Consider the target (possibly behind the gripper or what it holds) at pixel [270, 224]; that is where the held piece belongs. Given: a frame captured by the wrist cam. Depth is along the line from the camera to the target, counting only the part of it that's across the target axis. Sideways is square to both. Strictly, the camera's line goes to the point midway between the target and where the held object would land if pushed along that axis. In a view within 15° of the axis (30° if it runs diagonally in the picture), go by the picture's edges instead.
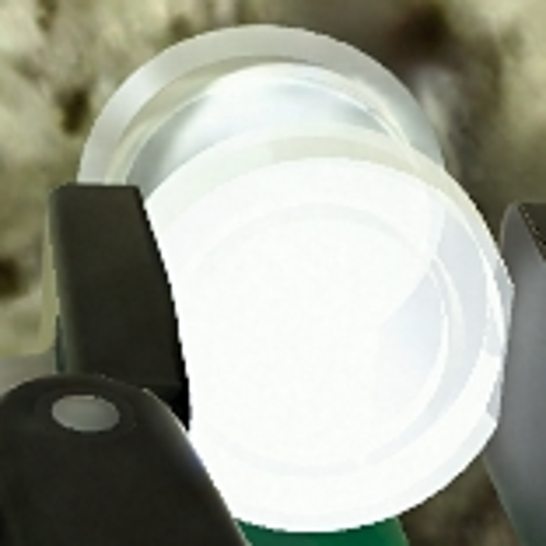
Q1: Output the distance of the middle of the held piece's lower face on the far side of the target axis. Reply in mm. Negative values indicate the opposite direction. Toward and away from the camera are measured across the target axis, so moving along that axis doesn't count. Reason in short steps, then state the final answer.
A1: Leading end at (303, 312), target at (270, 224)
Gap along the axis ≈ 11.0 mm
Pushed straight on, it lands at (288, 270)
Its miss has a component of 49.0 px away from the camera
Scale that way ≈ 11.25 px/mm
Offset = 49.0 / 11.25 = 4.4 mm
Answer: 4.4
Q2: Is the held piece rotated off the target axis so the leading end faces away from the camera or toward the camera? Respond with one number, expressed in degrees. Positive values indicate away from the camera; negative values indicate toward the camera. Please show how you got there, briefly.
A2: If it were straight, the held piece would be seen about 20° from end-on
It's seen about 24° from end-on
Its back end leans 24 - 20 = 4° away from the camera, so its leading end points toward the camera
Answer: -4
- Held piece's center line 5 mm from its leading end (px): (313, 337)
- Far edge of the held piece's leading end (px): (366, 481)
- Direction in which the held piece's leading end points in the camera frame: [0.01, -0.28, 0.96]
